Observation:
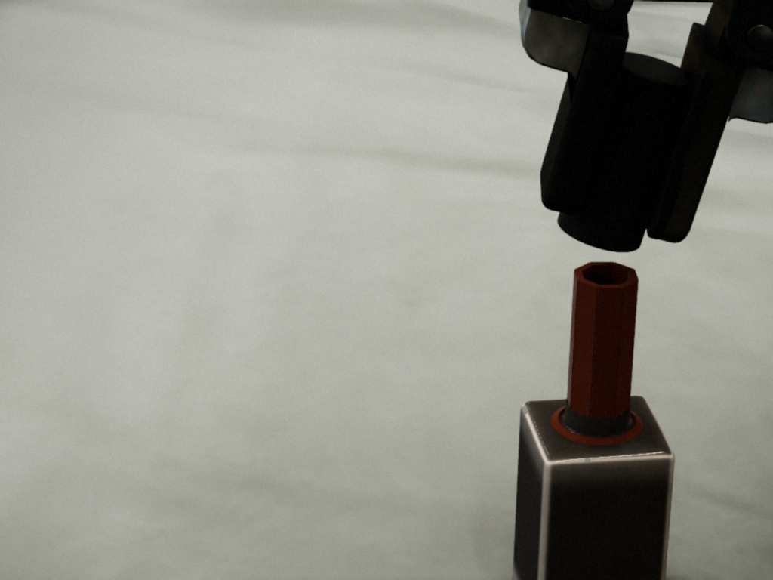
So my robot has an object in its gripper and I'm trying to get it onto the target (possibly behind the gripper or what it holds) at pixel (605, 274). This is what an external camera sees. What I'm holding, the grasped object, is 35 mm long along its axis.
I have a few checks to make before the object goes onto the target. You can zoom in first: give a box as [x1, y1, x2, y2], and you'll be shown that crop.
[393, 0, 773, 380]
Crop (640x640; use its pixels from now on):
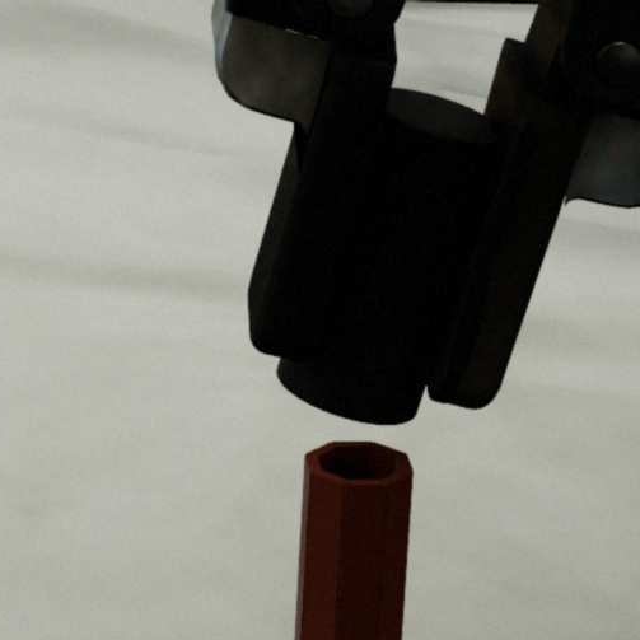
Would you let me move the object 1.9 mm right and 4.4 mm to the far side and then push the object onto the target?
No. That move goes the wrong way. Swing the object's back end 14° left and 4° to the near side, pivoting on its lower end. Move the object 1.9 mm right and 4.4 mm to the near side. Then guide it straight on.
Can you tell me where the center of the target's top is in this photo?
(358, 463)
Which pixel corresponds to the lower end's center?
(345, 393)
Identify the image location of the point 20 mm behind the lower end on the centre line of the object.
(397, 235)
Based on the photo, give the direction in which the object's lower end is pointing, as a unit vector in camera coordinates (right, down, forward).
[-0.26, 0.89, 0.38]
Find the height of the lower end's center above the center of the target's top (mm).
6.6
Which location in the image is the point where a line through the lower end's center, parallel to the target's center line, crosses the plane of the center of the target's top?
(342, 446)
